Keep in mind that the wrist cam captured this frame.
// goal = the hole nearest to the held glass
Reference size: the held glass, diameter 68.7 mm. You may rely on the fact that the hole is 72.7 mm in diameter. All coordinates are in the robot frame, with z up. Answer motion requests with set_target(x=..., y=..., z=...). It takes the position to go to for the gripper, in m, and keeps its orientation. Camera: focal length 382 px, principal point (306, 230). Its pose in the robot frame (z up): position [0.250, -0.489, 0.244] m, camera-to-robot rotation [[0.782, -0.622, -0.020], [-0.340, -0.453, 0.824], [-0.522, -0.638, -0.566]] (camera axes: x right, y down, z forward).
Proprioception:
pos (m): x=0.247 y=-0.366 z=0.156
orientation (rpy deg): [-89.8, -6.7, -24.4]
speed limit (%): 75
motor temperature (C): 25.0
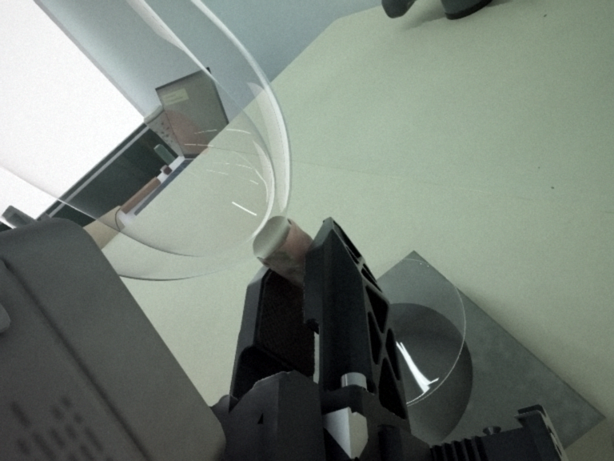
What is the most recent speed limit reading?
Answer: 75%
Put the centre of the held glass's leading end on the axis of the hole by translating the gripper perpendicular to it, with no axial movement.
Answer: set_target(x=0.235, y=-0.372, z=0.156)
